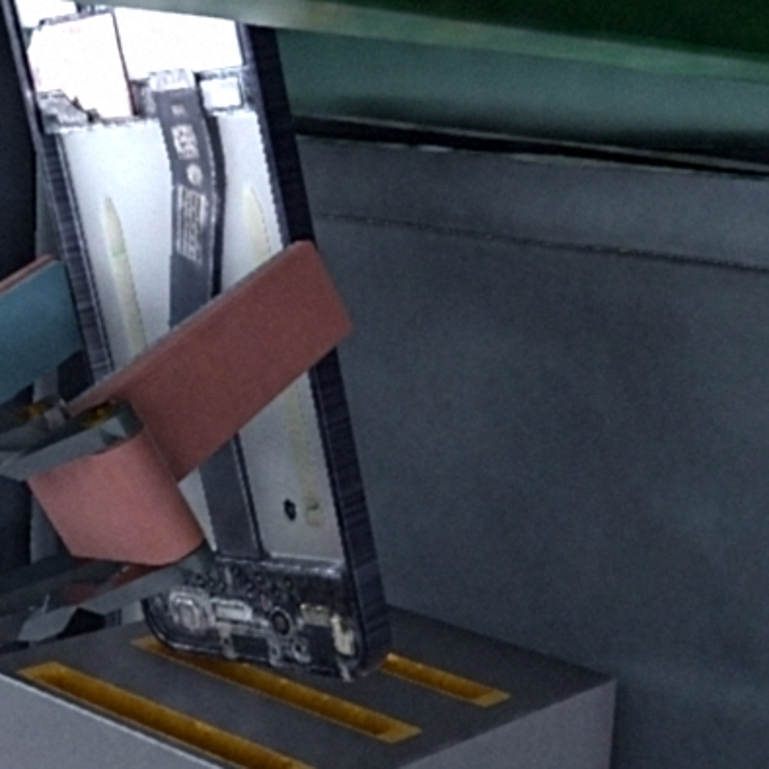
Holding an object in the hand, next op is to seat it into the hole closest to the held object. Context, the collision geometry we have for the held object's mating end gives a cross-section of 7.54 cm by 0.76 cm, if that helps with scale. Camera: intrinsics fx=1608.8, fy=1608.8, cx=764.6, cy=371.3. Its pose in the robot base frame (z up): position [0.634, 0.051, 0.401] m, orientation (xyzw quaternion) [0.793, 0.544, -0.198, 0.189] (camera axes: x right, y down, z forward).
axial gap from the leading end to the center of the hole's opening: 5.6 mm
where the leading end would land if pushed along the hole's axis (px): (268, 684)
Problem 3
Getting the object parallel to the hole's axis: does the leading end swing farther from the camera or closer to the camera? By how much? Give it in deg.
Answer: 0.3 degrees closer
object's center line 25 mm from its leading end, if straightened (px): (274, 554)
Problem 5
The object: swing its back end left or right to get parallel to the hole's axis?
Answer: right
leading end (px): (269, 660)
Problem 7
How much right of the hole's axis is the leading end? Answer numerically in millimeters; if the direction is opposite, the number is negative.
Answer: 0.0
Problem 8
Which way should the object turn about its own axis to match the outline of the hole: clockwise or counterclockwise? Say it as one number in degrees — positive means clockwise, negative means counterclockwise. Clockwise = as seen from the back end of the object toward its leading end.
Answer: 0.0
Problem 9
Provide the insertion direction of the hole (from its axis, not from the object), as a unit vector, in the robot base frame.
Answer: [0.87, -0.49, 0.00]
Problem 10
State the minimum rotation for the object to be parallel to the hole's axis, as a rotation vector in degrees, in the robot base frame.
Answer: [-5, -9, -9]
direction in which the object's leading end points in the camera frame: [0.13, 0.97, 0.22]
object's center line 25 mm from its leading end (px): (247, 557)
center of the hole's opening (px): (268, 684)
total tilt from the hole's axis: 13.5 degrees
